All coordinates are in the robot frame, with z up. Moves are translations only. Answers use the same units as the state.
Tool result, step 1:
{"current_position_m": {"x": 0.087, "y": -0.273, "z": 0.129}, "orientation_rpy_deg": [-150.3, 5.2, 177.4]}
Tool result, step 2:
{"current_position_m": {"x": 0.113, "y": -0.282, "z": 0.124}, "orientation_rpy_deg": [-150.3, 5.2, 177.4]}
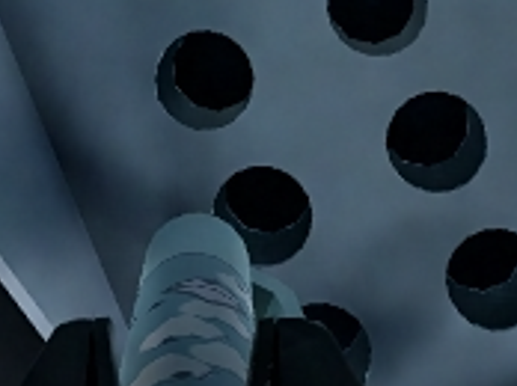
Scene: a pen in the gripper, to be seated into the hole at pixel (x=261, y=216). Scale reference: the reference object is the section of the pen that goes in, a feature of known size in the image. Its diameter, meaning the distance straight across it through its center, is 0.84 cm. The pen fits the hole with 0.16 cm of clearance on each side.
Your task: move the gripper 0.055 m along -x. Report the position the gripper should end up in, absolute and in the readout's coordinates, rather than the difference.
{"x": 0.058, "y": -0.282, "z": 0.124}
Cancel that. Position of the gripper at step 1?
{"x": 0.087, "y": -0.273, "z": 0.129}
